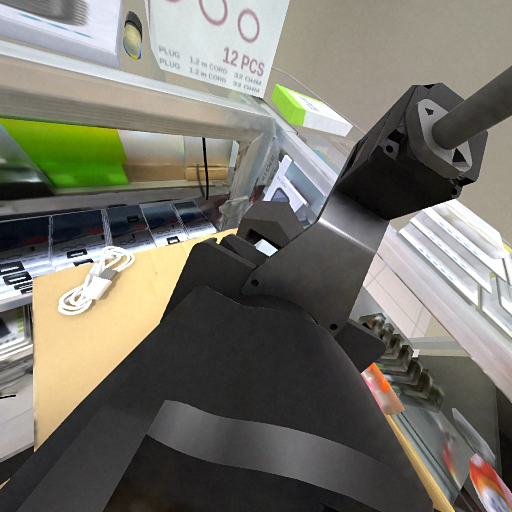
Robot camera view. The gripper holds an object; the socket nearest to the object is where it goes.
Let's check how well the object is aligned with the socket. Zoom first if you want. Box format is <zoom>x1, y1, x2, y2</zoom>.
<zoom>230, 160, 350, 280</zoom>
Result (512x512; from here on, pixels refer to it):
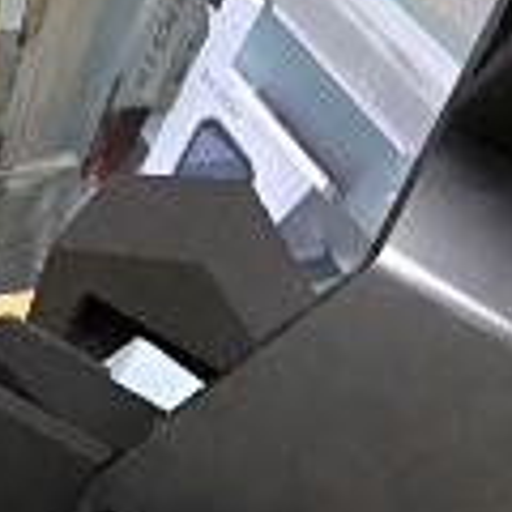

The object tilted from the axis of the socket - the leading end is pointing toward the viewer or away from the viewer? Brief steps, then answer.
Leading end at (181, 389)
10 mm back along its center line: (169, 415)
If it were straight, that would be at (170, 412)
The difference has a component of 3.7 px away from the viewer
At about 2.13 px/mm, that's 3.7 / 2.13 = 1.7 mm
Its back end leans asin(1.7 / 10) = 10° that way, so its leading end points toward the viewer
Answer: Toward

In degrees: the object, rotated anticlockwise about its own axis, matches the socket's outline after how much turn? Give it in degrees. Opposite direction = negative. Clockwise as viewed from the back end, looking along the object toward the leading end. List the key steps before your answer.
Across its leading end, its midline runs from (122, 346) to (236, 430)
Matched to the socket, that would run from (116, 353) to (245, 425)
So it's rolled about 13° clockwise
Answer: 13

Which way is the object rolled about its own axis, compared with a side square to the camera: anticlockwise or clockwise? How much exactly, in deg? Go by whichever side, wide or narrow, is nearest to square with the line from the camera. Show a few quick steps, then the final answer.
Across its leading end, its midline runs from (122, 346) to (236, 430)
Square to the camera, that would run from (114, 358) to (249, 421)
So it's rolled about 21° clockwise
Answer: 21 degrees clockwise
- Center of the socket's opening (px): (140, 362)
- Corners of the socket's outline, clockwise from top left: (82, 288), (234, 379), (191, 427), (56, 348)
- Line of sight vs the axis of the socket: 48 degrees
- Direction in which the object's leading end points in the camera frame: [0.42, -0.79, 0.45]
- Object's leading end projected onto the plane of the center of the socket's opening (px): (186, 379)
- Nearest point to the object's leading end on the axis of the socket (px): (135, 372)
